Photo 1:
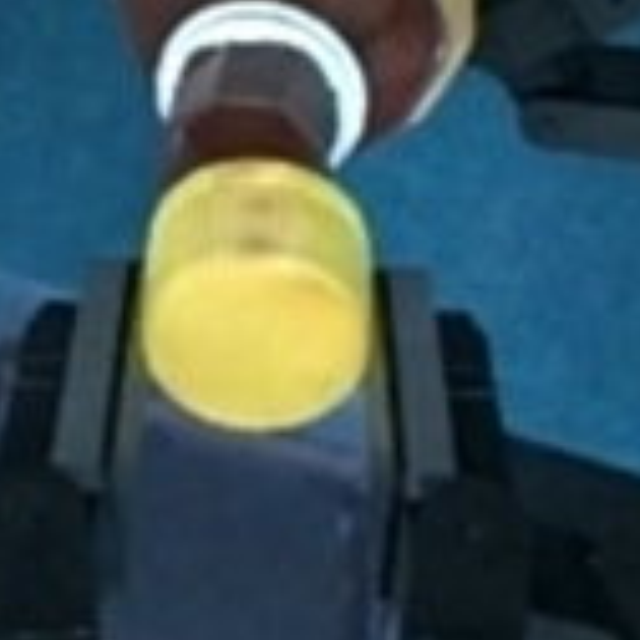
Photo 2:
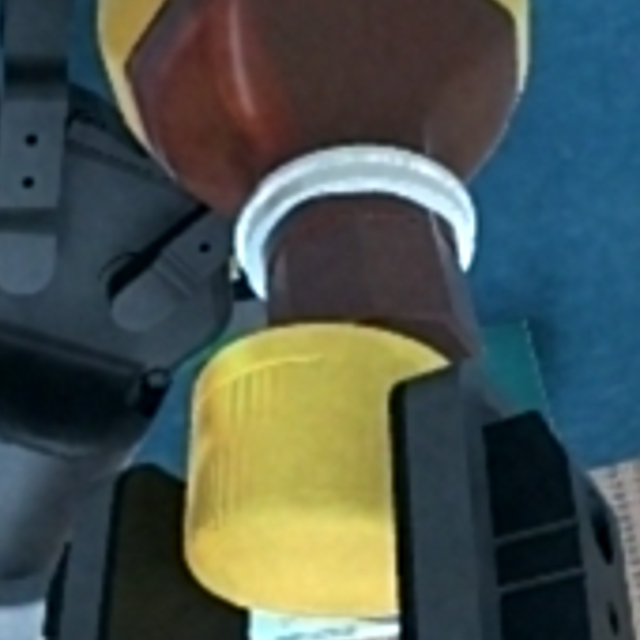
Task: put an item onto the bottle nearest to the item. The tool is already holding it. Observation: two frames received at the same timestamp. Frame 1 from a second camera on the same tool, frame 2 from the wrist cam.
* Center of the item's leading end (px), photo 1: (255, 250)
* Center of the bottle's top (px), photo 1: (244, 170)
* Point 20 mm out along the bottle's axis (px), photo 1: (226, 257)
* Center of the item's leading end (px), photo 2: (333, 402)
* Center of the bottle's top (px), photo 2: (379, 371)
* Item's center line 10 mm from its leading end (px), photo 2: (334, 485)
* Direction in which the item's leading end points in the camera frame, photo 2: [0.01, -0.83, 0.56]
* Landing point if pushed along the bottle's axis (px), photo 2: (326, 349)
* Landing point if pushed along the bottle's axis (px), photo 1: (260, 221)
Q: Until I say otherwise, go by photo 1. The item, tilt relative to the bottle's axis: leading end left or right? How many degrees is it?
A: 5° left
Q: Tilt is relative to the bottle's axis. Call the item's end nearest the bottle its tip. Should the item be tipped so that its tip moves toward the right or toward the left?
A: Its tip should move toward the right.
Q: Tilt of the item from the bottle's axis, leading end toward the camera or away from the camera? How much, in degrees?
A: 4° toward
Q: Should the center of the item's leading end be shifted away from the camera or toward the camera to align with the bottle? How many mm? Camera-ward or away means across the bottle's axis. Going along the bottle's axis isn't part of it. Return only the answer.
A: 8 mm toward
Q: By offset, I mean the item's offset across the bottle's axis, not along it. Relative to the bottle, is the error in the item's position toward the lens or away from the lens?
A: Away from the lens
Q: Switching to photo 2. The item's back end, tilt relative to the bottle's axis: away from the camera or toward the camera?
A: Toward
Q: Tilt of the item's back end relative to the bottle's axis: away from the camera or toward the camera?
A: Toward
